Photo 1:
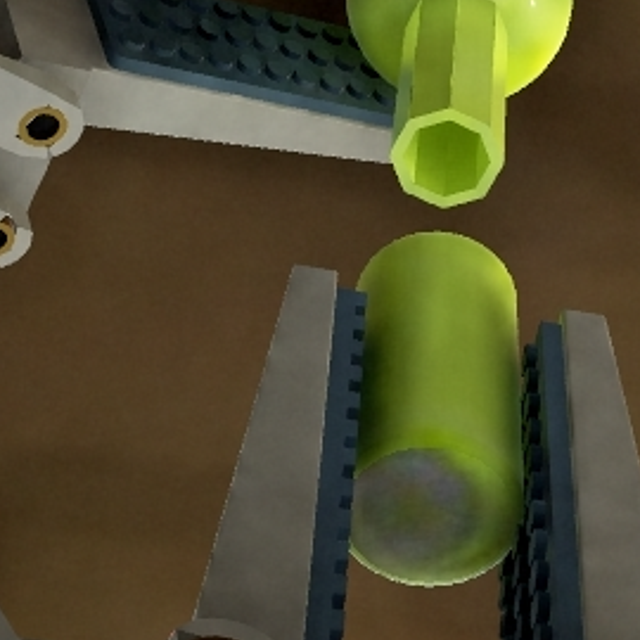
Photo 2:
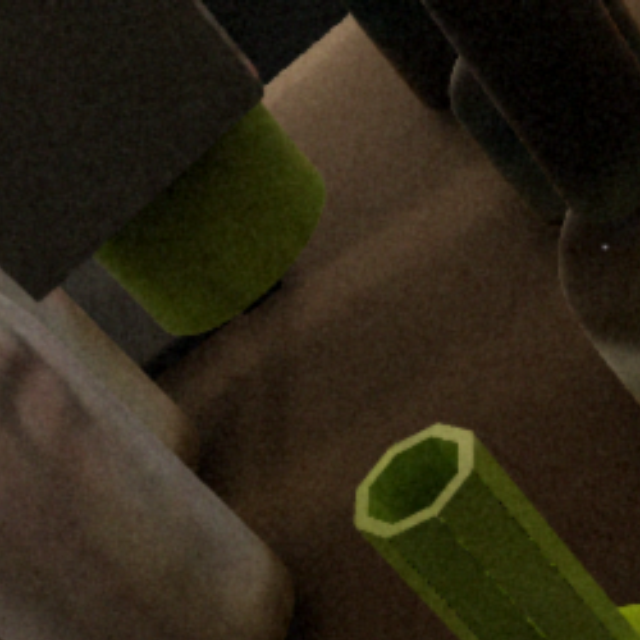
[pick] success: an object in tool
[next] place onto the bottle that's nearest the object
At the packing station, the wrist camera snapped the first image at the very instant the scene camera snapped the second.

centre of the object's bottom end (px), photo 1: (435,297)
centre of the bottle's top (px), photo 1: (446,158)
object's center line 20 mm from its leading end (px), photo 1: (432,408)
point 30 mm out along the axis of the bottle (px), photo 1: (437,301)
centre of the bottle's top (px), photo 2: (411,479)
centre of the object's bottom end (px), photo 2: (245,258)
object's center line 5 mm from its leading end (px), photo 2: (205,214)
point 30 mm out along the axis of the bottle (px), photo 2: (200,244)
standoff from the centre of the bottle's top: 27 mm
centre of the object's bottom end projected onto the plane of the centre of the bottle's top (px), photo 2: (428,467)
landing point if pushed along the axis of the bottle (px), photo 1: (444,172)
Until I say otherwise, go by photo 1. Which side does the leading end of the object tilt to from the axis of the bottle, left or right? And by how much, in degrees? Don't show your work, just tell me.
1.0° left
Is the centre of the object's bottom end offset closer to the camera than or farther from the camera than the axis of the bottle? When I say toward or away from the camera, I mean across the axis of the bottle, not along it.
farther
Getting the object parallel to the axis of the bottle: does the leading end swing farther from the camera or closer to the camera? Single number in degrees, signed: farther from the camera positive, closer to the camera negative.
-0.5
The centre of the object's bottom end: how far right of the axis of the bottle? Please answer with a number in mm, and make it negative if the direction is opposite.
0
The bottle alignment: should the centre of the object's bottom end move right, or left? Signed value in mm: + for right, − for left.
0
